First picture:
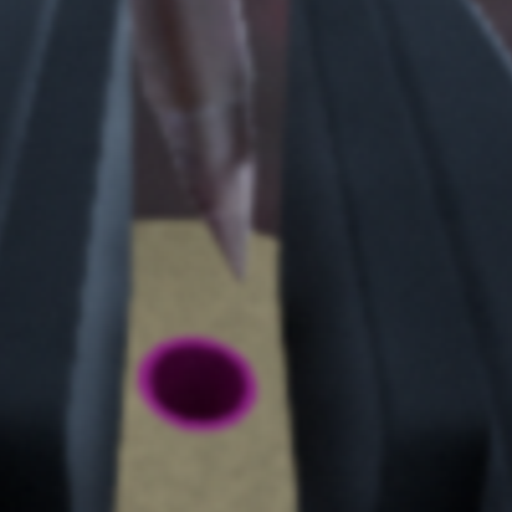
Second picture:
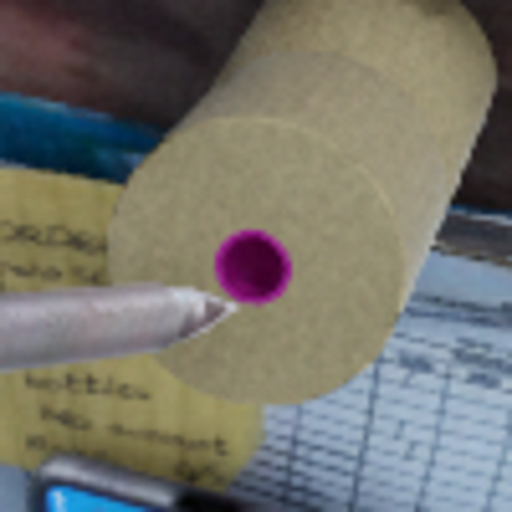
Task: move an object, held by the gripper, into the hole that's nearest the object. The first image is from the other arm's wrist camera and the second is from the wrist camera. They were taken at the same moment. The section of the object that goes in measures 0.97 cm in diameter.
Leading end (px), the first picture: (240, 277)
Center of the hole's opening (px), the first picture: (197, 382)
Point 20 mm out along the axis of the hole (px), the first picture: (228, 256)
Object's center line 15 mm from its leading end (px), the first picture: (211, 142)
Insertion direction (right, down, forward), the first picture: [-0.12, 0.82, 0.56]
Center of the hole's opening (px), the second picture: (253, 267)
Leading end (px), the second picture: (234, 307)
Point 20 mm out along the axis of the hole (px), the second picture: (217, 318)
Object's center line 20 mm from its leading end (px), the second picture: (155, 316)
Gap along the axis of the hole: 16.7 mm
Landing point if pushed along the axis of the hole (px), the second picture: (263, 265)
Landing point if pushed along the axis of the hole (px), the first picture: (213, 380)
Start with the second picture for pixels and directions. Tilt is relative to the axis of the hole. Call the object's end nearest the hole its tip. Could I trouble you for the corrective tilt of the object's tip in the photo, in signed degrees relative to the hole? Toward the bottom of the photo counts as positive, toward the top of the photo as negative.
-14°
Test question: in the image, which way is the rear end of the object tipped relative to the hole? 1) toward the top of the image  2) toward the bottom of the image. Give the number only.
1
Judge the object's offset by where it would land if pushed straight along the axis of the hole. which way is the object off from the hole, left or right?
right
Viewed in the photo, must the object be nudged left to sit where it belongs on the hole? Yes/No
Yes
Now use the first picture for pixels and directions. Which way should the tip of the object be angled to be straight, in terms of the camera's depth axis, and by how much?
Away from the camera, 13°
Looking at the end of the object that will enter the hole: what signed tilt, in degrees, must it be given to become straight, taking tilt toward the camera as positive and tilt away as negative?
-13°
